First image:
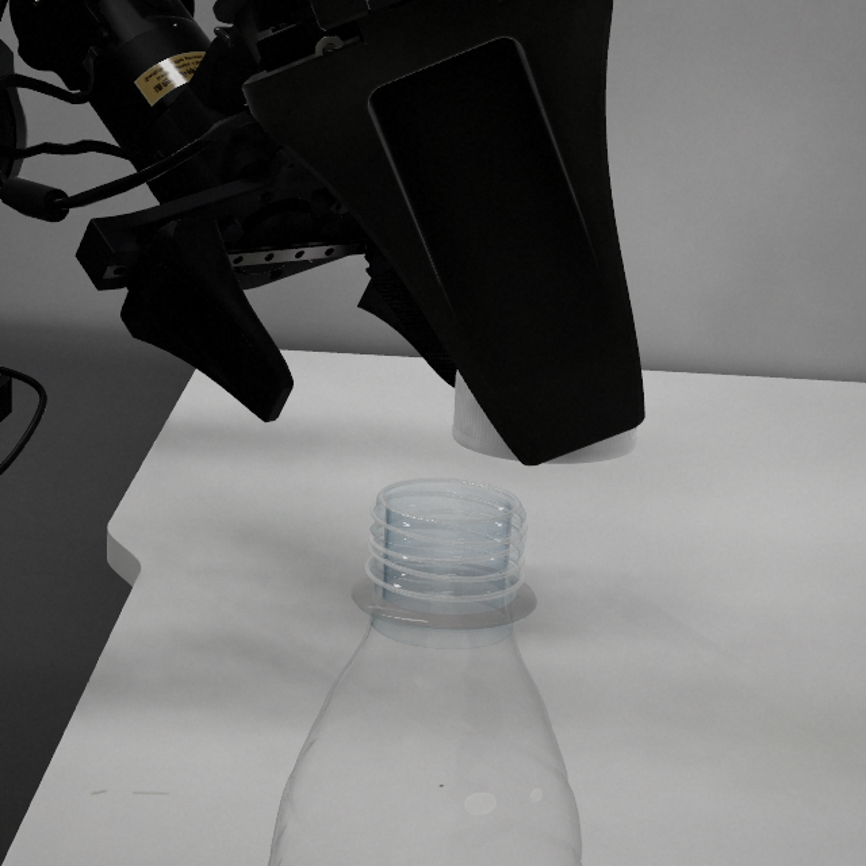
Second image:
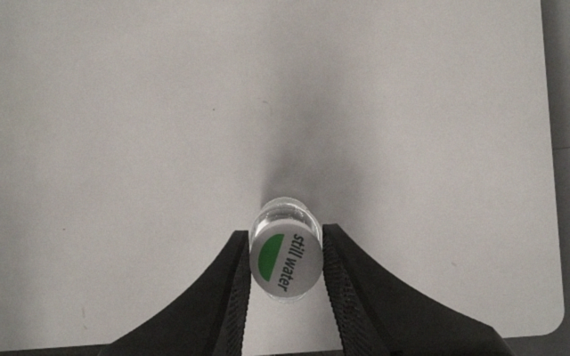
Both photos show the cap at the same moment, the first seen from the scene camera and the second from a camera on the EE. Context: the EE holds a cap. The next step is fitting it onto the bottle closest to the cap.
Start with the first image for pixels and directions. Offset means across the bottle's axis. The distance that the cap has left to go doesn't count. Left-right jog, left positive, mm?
15.4 mm
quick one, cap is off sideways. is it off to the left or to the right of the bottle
to the right
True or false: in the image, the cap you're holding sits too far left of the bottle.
False
